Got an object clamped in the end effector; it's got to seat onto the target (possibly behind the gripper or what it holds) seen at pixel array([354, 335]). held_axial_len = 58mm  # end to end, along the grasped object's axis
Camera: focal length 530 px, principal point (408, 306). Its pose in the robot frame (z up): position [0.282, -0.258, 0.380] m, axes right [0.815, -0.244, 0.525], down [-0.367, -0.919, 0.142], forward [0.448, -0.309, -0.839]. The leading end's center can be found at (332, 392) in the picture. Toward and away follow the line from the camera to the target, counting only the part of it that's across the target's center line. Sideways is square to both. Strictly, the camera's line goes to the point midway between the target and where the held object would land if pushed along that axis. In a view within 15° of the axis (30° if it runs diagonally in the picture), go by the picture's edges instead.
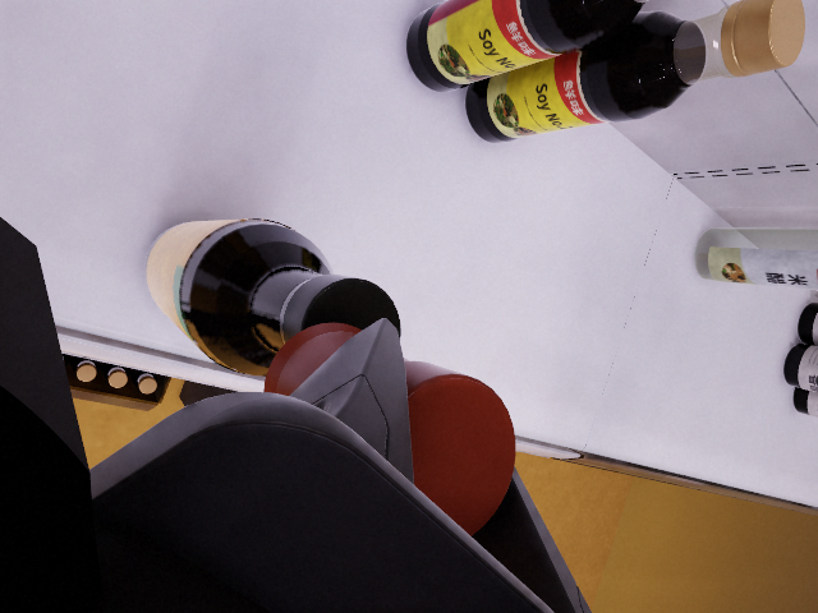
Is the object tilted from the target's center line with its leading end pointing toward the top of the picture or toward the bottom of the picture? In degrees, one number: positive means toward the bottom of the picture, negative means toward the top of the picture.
1

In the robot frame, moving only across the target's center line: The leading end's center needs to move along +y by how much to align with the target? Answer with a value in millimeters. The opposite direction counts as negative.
9

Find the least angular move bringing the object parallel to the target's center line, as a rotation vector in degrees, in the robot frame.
[3, 1, 0]

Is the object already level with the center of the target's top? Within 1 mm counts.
No
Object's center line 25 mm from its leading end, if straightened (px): (375, 422)

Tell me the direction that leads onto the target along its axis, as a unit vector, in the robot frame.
[0.00, 0.00, -1.00]
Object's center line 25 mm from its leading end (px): (372, 417)
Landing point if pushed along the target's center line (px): (320, 384)
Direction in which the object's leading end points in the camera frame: [-0.50, -0.10, 0.86]

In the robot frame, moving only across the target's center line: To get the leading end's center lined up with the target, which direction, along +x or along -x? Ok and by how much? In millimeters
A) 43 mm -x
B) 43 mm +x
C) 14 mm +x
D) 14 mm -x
C

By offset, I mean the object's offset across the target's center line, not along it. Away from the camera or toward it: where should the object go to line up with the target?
Away from it

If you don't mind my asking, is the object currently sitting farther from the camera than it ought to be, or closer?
closer

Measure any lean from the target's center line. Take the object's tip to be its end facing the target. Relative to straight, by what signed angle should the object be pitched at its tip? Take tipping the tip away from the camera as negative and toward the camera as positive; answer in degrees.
+3°

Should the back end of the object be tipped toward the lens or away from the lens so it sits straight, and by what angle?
Away from the lens, 3°
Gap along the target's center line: 8 mm
